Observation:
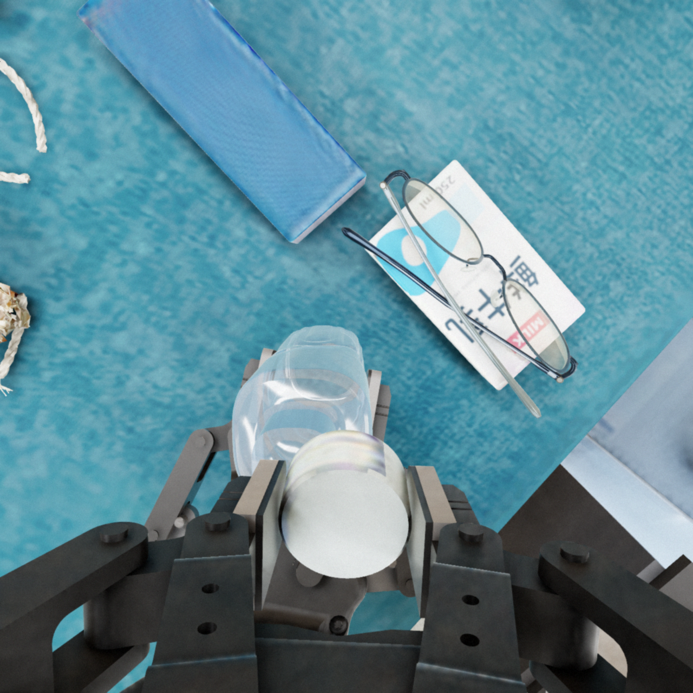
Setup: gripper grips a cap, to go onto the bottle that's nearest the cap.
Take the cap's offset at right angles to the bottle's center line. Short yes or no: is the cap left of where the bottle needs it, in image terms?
No
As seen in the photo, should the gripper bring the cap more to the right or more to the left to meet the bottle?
It should bring it more to the left.
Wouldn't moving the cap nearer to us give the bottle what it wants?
No
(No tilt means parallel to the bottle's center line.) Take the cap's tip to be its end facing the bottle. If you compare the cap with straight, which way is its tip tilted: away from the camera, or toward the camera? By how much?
Toward the camera, 11 degrees
